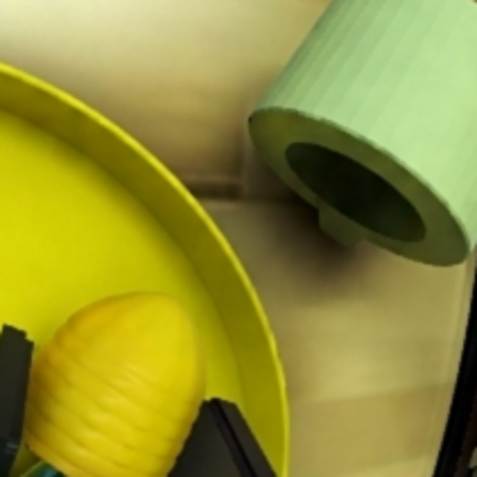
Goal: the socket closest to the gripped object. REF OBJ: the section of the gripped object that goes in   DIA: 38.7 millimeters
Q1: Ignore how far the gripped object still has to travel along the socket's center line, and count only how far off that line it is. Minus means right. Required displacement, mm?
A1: -21.3 mm
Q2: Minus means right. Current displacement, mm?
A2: 21.3 mm
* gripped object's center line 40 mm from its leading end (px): (82, 443)
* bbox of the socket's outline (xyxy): [284, 142, 426, 242]
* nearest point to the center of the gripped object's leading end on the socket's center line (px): (251, 351)
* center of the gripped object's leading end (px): (174, 298)
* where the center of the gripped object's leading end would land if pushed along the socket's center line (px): (280, 143)
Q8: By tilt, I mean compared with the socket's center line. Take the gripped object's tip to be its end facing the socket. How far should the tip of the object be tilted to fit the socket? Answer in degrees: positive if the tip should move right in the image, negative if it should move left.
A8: +3°
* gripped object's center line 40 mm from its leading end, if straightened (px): (76, 435)
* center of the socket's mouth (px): (354, 194)
